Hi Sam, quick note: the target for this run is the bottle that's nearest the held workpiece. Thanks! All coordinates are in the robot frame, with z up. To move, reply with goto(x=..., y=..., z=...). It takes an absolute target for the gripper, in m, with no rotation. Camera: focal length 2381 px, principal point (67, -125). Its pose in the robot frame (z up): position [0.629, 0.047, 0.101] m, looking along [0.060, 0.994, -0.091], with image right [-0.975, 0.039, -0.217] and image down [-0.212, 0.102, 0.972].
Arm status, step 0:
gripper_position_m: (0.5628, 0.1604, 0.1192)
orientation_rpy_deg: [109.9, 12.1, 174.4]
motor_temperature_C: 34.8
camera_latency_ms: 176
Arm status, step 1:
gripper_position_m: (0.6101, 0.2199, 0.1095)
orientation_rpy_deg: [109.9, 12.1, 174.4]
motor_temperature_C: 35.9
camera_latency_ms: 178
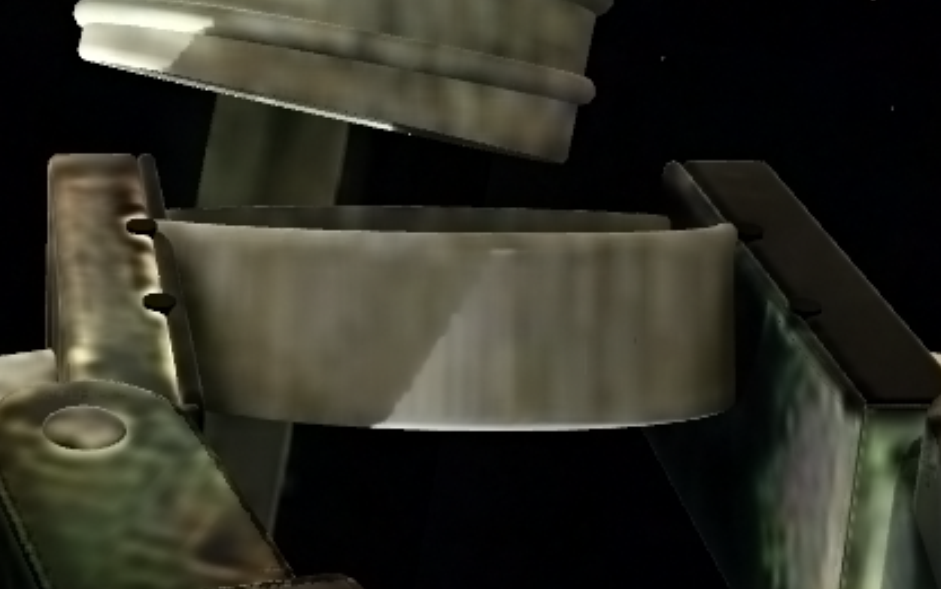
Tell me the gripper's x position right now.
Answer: 0.6101 m
